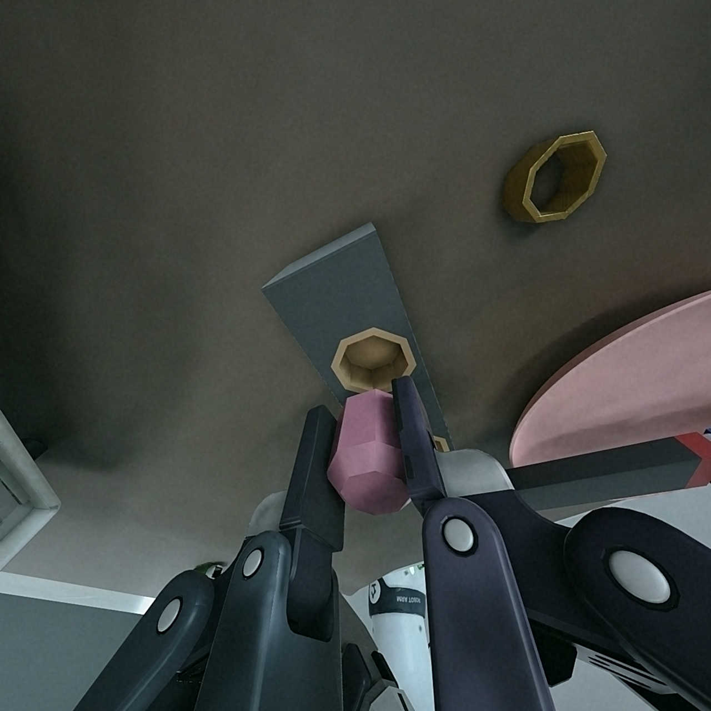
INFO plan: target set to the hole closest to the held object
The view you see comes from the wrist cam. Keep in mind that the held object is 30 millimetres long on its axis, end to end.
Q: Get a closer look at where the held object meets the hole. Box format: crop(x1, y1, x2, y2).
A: crop(200, 250, 490, 540)
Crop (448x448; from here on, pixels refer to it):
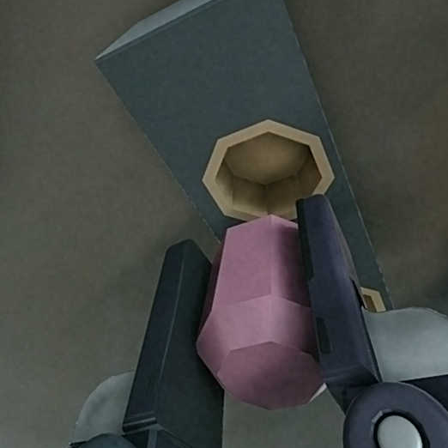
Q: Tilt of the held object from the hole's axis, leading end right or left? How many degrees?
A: right, 3°
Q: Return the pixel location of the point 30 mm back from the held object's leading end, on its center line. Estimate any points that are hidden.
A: (270, 378)
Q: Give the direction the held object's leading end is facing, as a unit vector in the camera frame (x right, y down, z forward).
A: [0.08, -0.43, 0.90]
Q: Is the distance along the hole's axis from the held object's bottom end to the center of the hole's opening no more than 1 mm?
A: no
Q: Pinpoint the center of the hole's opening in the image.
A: (267, 178)
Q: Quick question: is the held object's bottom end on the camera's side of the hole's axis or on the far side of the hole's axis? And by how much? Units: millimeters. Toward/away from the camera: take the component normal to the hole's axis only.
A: far side, 10.2 mm
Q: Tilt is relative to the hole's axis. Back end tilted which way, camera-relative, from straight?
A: Toward the camera.
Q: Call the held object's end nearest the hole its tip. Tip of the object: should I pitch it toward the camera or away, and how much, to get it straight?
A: Toward, 9°
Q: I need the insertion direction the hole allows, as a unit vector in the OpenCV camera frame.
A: [0.02, -0.56, 0.83]
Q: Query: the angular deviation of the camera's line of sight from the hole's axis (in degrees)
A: 37°
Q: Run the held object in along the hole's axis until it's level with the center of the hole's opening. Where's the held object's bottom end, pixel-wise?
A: (266, 205)
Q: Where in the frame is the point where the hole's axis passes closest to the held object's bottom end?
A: (272, 234)
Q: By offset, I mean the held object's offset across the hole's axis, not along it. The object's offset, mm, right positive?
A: -0.9 mm
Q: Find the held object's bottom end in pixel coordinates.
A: (271, 263)
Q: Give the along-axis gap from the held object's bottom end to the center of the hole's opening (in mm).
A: 22.5 mm
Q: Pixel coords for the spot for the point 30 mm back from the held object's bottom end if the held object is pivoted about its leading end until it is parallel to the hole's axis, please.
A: (280, 391)
